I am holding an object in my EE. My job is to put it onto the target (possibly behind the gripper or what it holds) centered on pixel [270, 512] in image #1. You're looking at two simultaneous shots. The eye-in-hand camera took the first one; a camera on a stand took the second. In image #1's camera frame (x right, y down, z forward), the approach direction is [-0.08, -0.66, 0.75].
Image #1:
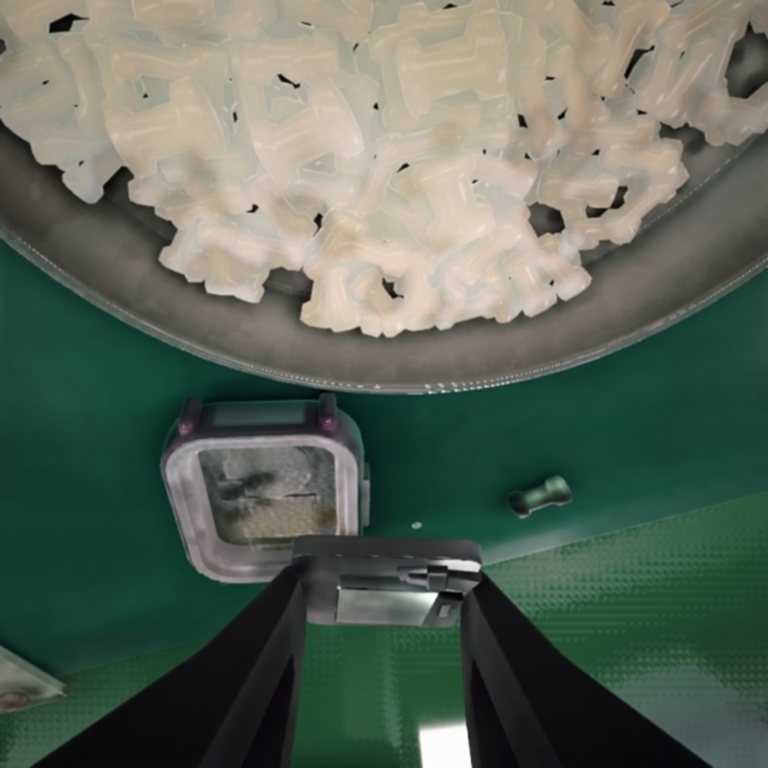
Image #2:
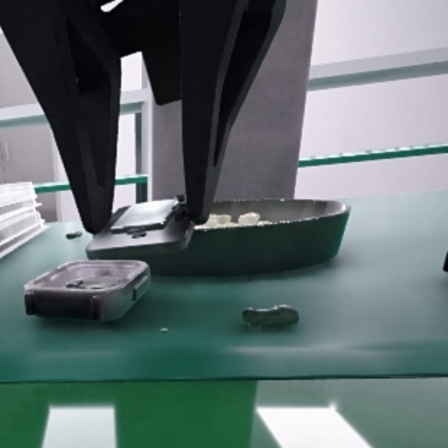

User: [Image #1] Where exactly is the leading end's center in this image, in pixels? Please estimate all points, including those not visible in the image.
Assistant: x=383, y=577
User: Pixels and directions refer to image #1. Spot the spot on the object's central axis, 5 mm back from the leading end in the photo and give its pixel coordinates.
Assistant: x=383, y=606
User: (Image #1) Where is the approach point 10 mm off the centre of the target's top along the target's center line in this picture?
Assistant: x=267, y=557
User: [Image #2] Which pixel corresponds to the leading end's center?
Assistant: x=147, y=230
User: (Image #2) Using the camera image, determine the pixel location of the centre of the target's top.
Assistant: x=89, y=277
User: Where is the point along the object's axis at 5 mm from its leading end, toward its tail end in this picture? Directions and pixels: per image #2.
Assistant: x=145, y=215
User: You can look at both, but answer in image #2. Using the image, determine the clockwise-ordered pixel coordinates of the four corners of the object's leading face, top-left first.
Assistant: x=120, y=215, x=205, y=203, x=185, y=252, x=84, y=261
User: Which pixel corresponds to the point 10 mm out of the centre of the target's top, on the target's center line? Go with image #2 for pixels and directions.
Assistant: x=87, y=248
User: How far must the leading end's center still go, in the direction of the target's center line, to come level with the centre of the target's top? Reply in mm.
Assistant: 16 mm
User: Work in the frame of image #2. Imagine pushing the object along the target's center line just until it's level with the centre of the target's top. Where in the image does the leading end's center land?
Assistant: x=147, y=278
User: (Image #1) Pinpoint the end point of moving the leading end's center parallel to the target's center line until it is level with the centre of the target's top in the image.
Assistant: x=377, y=506
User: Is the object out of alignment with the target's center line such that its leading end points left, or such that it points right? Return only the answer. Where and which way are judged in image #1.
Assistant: right
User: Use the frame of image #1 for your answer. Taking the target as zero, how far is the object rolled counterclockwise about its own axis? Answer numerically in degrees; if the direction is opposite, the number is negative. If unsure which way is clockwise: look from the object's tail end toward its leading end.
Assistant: 1
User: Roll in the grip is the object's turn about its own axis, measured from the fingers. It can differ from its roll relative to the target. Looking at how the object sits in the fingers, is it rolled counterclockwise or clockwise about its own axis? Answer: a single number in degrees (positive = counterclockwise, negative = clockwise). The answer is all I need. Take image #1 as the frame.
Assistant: -1
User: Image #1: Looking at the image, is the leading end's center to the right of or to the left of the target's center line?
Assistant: right
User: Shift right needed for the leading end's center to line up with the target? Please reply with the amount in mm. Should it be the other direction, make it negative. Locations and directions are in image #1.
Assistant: -21
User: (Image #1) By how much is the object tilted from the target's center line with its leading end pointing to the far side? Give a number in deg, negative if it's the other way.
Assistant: -14
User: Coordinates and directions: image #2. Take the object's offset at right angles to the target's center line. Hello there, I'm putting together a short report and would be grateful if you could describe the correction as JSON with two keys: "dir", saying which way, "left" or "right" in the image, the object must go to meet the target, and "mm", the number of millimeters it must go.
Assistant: {"dir": "left", "mm": 19}
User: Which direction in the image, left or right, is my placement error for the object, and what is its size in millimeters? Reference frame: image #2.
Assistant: Right, 19 mm
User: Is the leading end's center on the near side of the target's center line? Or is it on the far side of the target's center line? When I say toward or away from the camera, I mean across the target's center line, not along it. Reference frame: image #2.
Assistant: near side
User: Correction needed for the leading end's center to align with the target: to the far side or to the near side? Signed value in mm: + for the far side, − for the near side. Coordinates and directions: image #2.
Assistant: 7
